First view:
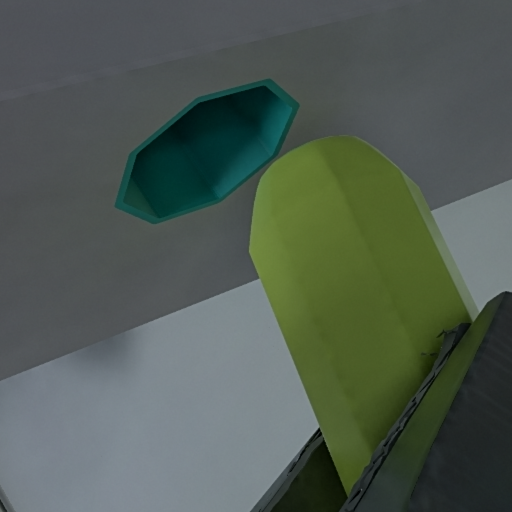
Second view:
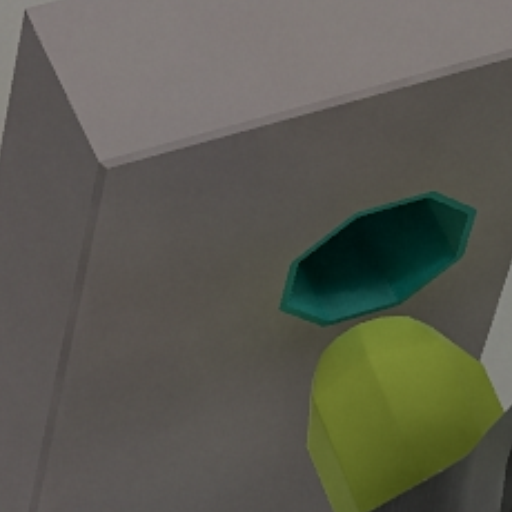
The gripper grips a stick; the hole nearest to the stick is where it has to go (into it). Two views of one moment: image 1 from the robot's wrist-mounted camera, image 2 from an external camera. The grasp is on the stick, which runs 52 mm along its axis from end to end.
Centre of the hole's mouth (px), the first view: (209, 154)
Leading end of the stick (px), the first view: (312, 166)
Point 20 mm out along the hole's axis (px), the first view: (310, 300)
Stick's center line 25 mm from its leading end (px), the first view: (402, 369)
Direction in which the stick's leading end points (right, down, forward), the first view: [-0.39, -0.84, 0.38]
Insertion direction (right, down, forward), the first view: [-0.56, -0.74, 0.38]
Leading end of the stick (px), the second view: (373, 357)
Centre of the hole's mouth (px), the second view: (378, 259)
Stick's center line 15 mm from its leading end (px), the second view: (420, 464)
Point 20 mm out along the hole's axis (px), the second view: (458, 416)
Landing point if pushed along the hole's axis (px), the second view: (354, 319)
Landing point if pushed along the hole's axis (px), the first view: (288, 134)
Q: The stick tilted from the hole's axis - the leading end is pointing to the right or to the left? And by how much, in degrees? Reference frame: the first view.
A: Right, 11°
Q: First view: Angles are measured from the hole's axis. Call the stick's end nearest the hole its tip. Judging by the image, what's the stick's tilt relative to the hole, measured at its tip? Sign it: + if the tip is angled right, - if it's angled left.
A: 11°
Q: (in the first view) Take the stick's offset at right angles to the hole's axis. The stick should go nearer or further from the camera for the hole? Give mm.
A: Nearer, 6.9 mm.
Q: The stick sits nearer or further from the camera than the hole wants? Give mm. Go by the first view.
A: Further, 6.9 mm.
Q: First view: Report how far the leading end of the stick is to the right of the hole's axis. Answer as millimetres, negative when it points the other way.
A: 8.3
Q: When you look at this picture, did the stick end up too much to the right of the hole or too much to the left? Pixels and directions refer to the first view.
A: right
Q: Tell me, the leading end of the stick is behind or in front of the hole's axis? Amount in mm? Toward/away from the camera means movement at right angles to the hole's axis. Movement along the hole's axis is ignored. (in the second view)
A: Behind, 9.7 mm
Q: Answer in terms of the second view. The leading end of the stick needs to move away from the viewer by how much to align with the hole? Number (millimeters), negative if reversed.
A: -9.7
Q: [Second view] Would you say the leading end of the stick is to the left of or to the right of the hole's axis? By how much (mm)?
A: Left, 4.9 mm
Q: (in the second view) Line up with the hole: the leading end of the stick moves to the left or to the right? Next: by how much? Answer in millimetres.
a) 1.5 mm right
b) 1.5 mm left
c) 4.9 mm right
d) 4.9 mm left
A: c
